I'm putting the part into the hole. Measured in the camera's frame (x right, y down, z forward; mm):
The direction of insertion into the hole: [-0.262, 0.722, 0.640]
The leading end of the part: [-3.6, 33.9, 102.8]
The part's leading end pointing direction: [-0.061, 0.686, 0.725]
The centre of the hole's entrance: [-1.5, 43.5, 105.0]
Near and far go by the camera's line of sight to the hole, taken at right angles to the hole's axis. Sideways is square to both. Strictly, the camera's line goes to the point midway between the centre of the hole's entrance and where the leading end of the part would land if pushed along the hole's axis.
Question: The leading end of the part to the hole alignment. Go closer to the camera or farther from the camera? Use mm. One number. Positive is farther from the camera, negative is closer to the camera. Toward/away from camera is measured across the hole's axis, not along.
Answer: -3

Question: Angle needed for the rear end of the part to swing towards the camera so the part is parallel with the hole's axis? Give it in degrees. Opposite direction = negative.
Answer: -9

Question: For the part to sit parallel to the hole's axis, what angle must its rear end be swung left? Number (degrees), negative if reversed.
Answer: -9

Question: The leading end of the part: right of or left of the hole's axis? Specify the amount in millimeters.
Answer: 6 mm left
